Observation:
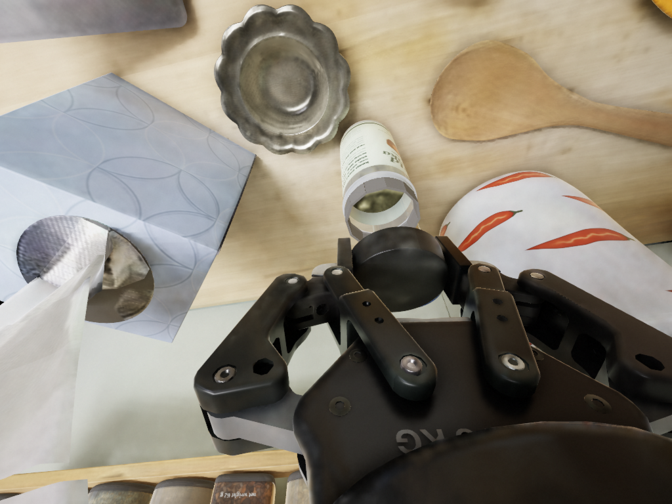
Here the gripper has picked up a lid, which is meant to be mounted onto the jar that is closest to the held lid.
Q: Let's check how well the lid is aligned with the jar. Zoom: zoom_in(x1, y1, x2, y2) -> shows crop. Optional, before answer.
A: zoom_in(310, 100, 510, 300)
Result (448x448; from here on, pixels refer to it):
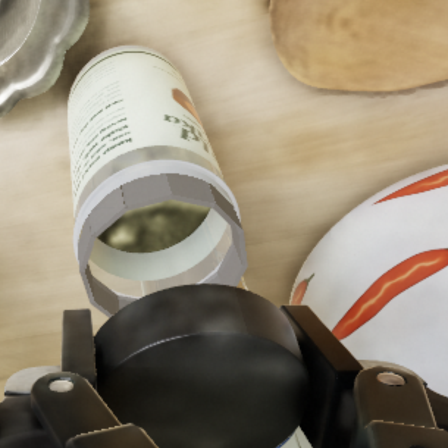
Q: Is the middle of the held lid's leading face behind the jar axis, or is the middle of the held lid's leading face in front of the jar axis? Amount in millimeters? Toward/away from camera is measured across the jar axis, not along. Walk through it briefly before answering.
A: Leading end at (188, 364), jar at (163, 268)
Gap along the axis ≈ 29.4 mm
Pushed straight on, it lands at (170, 289)
Its miss has a component of 21.7 px away from the viewer
Scale that way ≈ 2.85 px/mm
Offset = 21.7 / 2.85 = 7.6 mm
=> behind, 7.6 mm
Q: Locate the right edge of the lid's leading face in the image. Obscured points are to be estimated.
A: (296, 342)
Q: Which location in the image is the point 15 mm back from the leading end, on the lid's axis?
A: (198, 412)
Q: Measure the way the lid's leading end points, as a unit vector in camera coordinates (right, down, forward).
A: [-0.01, -0.70, 0.72]
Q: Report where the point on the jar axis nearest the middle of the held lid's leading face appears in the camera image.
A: (181, 343)
